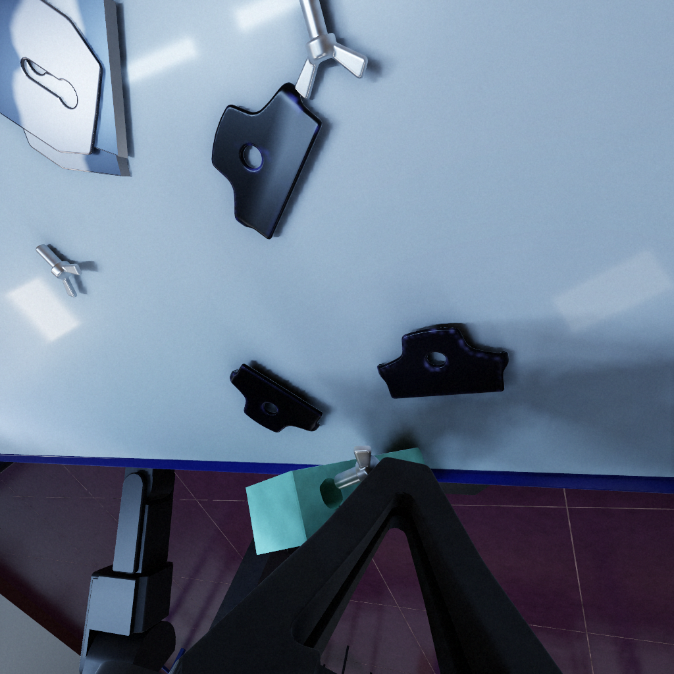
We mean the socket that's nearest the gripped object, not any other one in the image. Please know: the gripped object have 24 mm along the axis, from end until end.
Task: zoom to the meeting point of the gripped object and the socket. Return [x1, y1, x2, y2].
[290, 390, 450, 550]
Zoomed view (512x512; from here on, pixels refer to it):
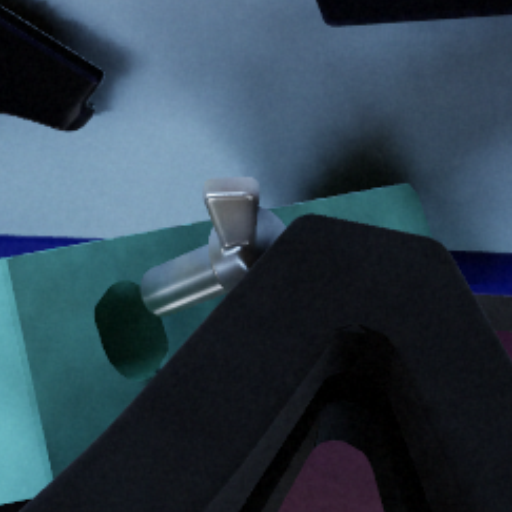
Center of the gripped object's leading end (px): (154, 294)
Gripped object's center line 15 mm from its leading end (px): (258, 251)
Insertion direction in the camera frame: [-0.72, 0.43, 0.54]
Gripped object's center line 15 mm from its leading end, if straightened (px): (267, 258)
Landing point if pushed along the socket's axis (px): (122, 304)
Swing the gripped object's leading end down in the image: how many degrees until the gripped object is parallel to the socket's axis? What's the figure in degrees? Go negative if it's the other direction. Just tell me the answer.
-3
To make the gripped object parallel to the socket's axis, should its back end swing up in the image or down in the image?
Down
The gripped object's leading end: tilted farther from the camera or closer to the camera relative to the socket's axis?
Farther
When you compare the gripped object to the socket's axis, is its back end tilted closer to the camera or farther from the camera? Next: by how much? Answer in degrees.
4 degrees closer
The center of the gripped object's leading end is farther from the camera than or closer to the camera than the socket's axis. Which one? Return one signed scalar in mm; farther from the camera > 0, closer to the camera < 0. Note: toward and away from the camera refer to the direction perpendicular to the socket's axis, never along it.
0
